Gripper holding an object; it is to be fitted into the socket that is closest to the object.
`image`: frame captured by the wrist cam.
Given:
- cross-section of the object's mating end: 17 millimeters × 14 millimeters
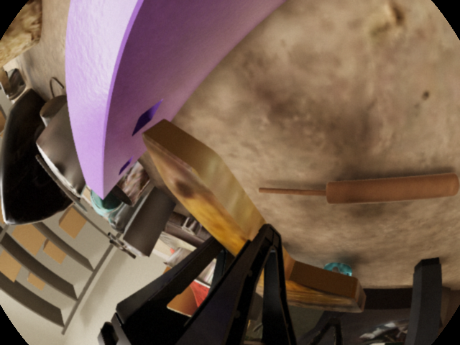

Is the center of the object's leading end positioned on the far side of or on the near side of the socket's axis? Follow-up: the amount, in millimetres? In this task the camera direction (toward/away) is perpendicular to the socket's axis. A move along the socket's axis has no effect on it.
Unclear from this view: somewhere between 7.0 mm to the near side and 3.0 mm to the far side. A closer look or another angle would help.

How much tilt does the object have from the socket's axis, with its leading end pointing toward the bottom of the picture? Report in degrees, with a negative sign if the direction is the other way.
-8.5

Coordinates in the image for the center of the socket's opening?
(146, 118)

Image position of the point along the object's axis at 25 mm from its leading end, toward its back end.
(187, 169)

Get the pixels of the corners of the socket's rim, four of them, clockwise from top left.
(139, 116), (163, 98), (151, 119), (131, 137)

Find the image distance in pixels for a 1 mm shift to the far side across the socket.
0.4

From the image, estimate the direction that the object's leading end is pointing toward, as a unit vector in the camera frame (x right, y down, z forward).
[-0.58, -0.76, -0.31]

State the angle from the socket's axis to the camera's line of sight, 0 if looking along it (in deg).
77.8

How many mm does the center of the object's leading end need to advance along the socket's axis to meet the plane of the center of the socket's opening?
5.3 mm

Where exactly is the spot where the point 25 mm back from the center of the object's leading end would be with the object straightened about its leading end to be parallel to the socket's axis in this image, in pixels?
(193, 164)

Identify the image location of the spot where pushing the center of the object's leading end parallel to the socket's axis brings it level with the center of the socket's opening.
(143, 118)
